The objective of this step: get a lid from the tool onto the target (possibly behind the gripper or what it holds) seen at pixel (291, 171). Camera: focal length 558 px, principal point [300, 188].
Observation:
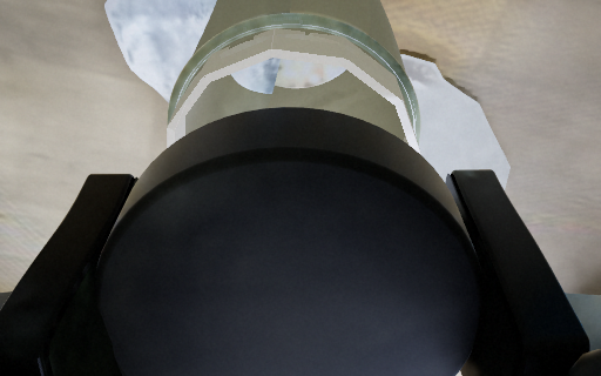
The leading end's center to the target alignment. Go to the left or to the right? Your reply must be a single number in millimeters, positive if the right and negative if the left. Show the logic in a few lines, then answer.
Leading end at [291, 264], target at [291, 171]
Gap along the axis ≈ 20.0 mm
Pushed straight on, it lands at [295, 186]
Its miss has a component of 4.1 px to the right
Scale that way ≈ 5.65 px/mm
Offset = 4.1 / 5.65 = 0.7 mm
Final answer: -0.7
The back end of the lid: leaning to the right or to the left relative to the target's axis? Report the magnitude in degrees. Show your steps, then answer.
Leading end at [291, 264]
10 mm back along its center line: [290, 309]
If it were straight, that would be at [289, 315]
The difference has a component of 0.9 px to the right
At about 7.44 px/mm, that's 0.9 / 7.44 = 0.1 mm
Its back end leans asin(0.1 / 10) = 1° that way, so its leading end points to the left
Final answer: Right, 1 degree
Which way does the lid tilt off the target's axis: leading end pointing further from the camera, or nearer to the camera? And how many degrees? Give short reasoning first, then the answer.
Leading end at [291, 264]
10 mm back along its center line: [290, 309]
If it were straight, that would be at [289, 315]
The difference has a component of 5.2 px nearer to the camera
At about 5.12 px/mm, that's 5.2 / 5.12 = 1.0 mm
Its back end leans asin(1.0 / 10) = 6° that way, so its leading end points further from the camera
Final answer: Further, 6 degrees
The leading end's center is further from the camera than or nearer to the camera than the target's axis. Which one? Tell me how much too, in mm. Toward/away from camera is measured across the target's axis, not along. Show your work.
Leading end at [291, 264], target at [291, 171]
Gap along the axis ≈ 20.0 mm
Pushed straight on, it lands at [295, 186]
Its miss has a component of 15.4 px further from the camera
Scale that way ≈ 4.66 px/mm
Offset = 15.4 / 4.66 = 3.3 mm
Final answer: Further, 3.3 mm
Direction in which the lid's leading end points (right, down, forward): [0.00, -0.49, 0.87]
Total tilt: 6 degrees
